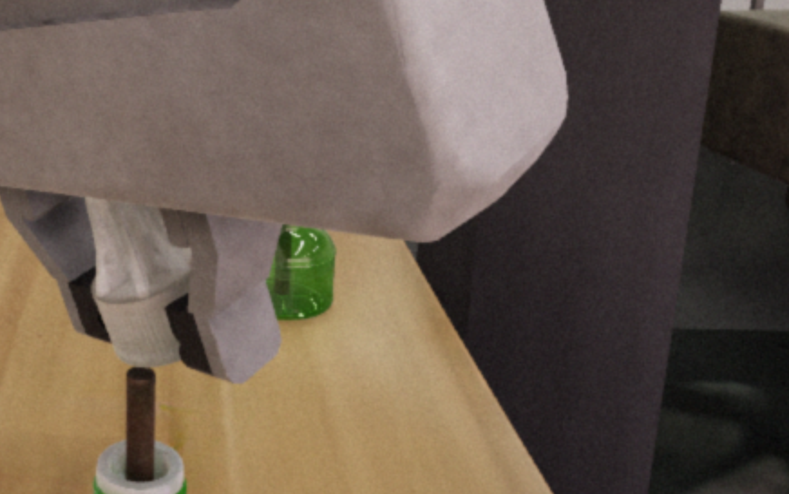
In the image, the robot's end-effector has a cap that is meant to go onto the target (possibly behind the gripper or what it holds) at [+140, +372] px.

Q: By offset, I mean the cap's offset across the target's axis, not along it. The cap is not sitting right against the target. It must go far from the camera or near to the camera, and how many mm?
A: Near to the camera, by 5 mm.

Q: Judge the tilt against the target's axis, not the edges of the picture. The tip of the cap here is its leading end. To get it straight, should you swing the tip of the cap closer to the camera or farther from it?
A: closer

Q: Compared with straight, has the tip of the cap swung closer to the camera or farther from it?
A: farther

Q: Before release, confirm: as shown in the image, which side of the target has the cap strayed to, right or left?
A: Right

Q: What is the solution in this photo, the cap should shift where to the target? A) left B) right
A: A

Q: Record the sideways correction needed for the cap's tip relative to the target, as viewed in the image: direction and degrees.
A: Left, 21°

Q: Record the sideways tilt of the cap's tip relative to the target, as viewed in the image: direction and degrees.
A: Right, 21°

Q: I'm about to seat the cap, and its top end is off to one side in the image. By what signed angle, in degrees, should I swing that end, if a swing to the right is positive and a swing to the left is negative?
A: 21°
